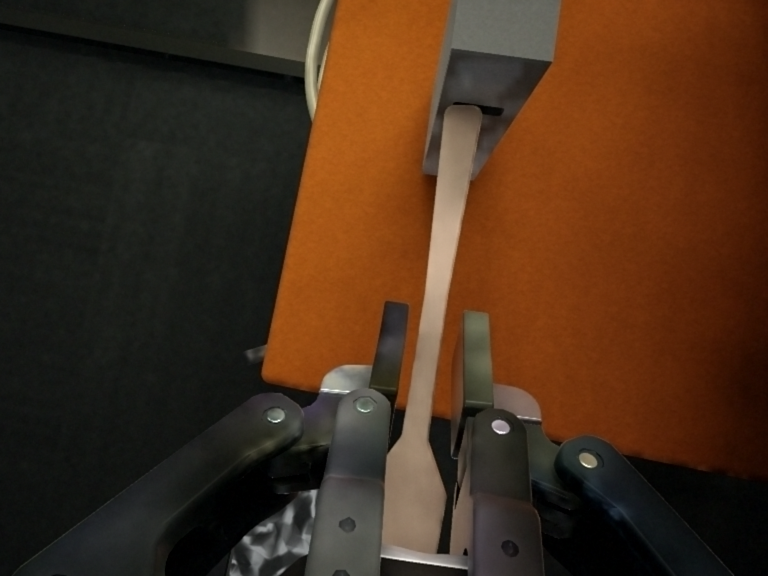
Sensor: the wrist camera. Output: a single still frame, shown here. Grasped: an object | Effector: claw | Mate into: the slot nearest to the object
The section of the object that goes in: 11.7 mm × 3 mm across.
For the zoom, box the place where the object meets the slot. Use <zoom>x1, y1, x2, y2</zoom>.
<zoom>350, 60, 530, 240</zoom>
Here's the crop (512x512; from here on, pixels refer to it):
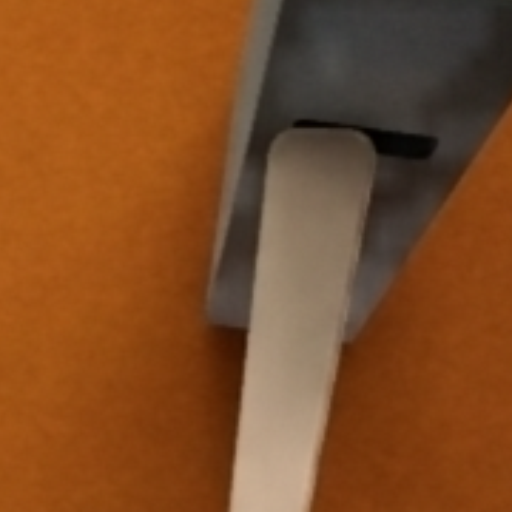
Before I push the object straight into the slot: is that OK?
Not yet. Roll the object 17 deg clockwise, as seen from its back end. Shift the object 4.1 mm to the right and 2.1 mm further from the camera. Then guide it straight in.
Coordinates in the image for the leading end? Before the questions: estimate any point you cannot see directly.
(325, 131)
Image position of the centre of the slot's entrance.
(362, 139)
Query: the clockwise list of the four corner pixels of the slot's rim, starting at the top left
(294, 117), (442, 137), (428, 161), (287, 142)
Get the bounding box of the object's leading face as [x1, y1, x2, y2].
[275, 124, 376, 138]
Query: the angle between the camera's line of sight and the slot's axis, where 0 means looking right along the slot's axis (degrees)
69 deg
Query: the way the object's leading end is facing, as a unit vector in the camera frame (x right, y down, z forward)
[0.15, -0.99, 0.05]
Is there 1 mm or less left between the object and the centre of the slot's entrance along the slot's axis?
Yes
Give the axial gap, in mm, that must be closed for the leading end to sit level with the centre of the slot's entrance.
0.3 mm
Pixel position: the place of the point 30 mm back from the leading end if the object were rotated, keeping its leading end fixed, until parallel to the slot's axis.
(288, 400)
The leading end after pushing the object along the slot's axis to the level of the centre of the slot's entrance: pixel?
(326, 129)
